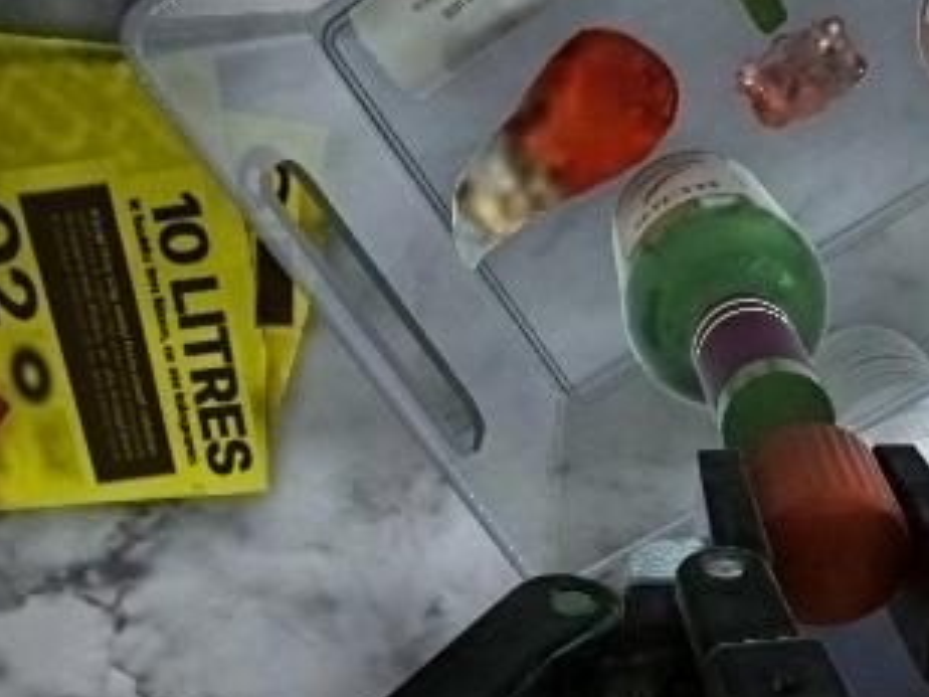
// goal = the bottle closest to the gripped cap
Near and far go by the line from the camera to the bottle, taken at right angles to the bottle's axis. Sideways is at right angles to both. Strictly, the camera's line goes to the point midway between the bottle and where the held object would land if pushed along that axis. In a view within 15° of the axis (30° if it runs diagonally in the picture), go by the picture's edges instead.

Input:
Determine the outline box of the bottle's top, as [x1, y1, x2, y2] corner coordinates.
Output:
[721, 371, 835, 478]

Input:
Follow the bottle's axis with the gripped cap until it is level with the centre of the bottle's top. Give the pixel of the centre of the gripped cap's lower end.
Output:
x=782, y=435

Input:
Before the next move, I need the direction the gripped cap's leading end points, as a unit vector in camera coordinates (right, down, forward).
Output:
[-0.06, -0.47, 0.88]

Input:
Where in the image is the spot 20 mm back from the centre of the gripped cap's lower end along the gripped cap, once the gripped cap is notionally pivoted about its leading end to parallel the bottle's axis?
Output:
x=832, y=550

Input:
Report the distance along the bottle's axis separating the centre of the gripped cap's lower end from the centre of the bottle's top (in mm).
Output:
22 mm

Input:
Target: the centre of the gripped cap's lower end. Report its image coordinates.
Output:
x=805, y=489

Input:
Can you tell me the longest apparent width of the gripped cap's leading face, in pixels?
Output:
150 px

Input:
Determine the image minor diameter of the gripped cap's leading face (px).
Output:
127 px

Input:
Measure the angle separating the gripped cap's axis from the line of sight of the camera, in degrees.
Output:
31°

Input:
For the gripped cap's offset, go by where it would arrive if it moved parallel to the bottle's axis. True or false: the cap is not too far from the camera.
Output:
False

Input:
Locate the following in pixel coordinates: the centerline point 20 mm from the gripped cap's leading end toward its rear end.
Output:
x=830, y=557

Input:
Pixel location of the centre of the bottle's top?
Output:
x=778, y=425
